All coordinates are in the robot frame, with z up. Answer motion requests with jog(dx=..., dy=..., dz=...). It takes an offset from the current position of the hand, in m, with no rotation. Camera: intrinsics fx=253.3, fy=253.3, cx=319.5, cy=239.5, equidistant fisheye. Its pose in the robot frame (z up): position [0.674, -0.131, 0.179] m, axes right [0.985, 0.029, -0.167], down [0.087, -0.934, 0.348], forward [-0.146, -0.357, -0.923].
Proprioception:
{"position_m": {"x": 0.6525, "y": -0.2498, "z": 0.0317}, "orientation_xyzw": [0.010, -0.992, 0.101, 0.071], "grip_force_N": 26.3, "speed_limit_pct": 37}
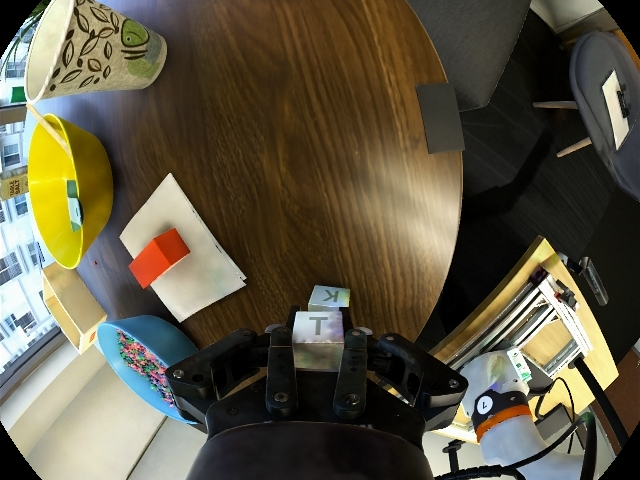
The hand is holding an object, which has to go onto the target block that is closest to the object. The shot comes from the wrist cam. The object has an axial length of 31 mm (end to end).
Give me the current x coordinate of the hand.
0.6525 m

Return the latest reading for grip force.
26.3 N

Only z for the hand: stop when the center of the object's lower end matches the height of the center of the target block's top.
jog(dx=0.0000, dy=0.0000, dz=-0.0198)
